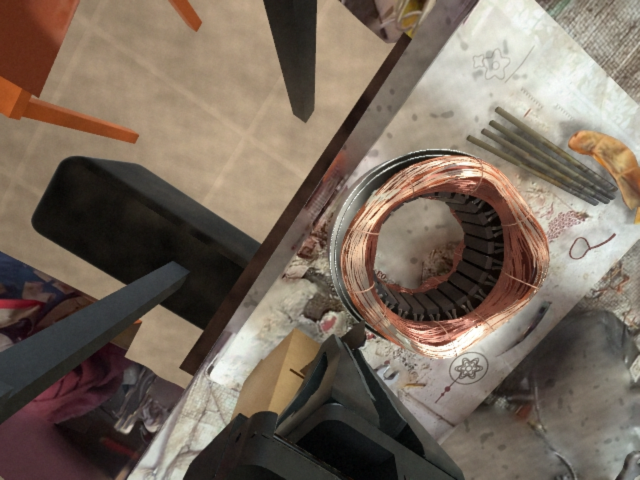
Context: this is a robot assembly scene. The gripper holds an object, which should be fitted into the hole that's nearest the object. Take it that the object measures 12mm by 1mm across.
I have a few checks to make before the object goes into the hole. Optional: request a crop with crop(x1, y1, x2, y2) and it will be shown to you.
crop(260, 340, 360, 440)
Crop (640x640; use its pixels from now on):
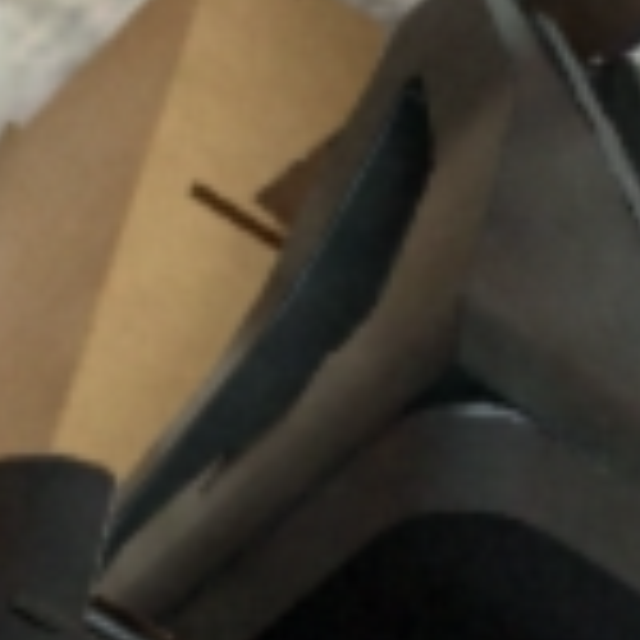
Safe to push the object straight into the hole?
No. Twist the object 9° counterclockwise, as seen from its rear end. Move the object 5.0 mm up in the image. Then slide it straight in.
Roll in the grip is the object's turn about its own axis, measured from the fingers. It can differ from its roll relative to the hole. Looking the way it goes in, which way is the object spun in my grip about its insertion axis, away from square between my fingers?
Clockwise
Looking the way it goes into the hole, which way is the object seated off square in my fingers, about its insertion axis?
Clockwise
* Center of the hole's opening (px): (240, 218)
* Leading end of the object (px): (297, 233)
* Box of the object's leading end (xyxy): [252, 193, 342, 274]
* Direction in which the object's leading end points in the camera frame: [-0.58, 0.69, 0.42]
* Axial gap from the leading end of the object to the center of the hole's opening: 5.7 mm
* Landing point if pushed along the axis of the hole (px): (266, 260)
